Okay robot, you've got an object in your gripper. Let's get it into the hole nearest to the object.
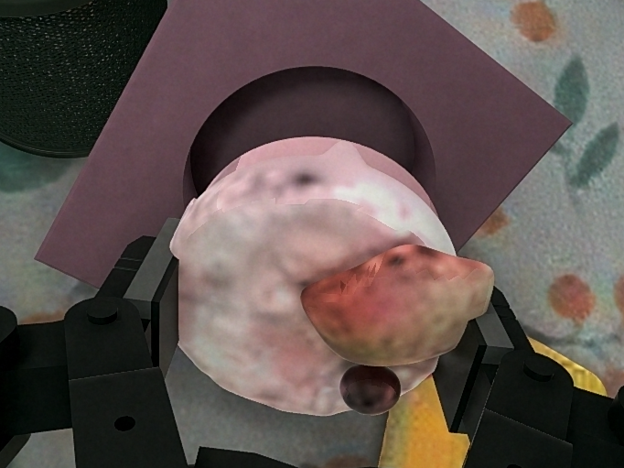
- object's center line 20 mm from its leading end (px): (310, 298)
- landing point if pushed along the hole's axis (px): (310, 217)
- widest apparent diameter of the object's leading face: 245 px
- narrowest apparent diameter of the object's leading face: 197 px
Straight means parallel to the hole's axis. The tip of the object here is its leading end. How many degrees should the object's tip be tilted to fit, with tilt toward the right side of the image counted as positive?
-11°
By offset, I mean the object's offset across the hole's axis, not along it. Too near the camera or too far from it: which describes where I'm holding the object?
Too far from it.
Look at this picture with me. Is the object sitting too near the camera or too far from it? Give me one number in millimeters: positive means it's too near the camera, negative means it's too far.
-6.1 mm
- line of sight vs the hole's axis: 25 degrees
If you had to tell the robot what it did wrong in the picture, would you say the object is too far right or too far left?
I'd say it's too far left.
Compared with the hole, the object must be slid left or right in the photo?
Right
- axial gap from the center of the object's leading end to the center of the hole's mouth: 16.7 mm
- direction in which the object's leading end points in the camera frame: [0.10, -0.61, 0.79]
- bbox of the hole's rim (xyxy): [182, 66, 435, 301]
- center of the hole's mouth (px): (311, 196)
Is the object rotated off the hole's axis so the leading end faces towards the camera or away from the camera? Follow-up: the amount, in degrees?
6 degrees towards
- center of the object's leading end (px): (316, 245)
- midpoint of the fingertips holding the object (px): (313, 276)
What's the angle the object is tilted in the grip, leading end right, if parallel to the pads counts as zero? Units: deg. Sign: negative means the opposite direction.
2
